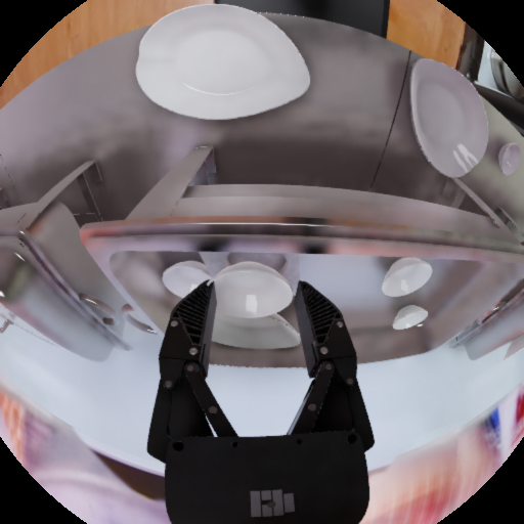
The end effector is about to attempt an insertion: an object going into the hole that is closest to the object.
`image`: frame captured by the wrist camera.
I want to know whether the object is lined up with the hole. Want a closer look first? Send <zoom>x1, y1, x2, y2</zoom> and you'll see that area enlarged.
<zoom>170, 200, 310, 340</zoom>
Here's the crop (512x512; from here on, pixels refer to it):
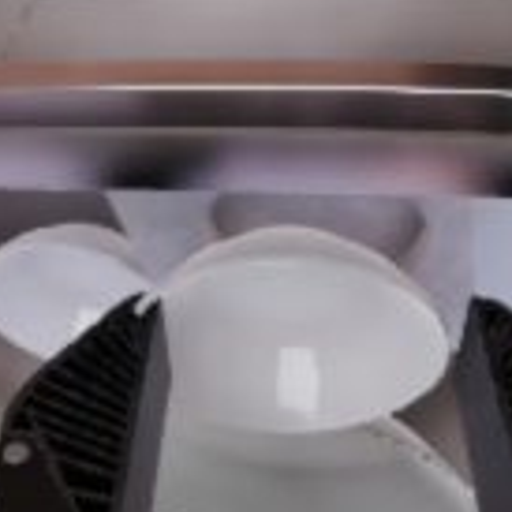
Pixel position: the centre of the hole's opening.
(315, 244)
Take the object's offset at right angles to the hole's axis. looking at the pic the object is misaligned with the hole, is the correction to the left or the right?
to the right
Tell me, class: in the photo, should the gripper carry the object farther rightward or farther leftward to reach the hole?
It should carry it farther rightward.
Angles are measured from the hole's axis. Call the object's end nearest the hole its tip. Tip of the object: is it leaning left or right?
Left.
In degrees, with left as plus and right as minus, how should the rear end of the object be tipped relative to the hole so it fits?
+3.3°
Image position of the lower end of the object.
(289, 274)
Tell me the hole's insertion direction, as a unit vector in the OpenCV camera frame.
[0.03, -0.76, 0.65]
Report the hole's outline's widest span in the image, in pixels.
228
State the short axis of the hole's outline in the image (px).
146
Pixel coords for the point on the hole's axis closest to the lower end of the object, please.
(312, 290)
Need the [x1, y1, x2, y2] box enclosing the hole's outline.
[202, 162, 429, 309]
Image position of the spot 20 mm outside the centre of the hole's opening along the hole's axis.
(311, 309)
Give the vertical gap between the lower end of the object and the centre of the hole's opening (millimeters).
14
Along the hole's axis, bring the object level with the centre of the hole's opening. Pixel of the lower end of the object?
(293, 228)
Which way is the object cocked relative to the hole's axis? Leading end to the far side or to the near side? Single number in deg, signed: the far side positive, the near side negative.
0.0
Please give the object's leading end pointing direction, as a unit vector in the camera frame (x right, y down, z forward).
[-0.03, -0.76, 0.65]
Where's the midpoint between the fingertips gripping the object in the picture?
(288, 317)
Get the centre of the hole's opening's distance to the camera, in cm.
19.9 cm
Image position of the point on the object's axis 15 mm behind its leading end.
(288, 328)
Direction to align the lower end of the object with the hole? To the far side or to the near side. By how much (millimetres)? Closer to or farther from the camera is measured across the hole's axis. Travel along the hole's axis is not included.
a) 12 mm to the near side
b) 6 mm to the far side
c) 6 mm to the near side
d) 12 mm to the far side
b
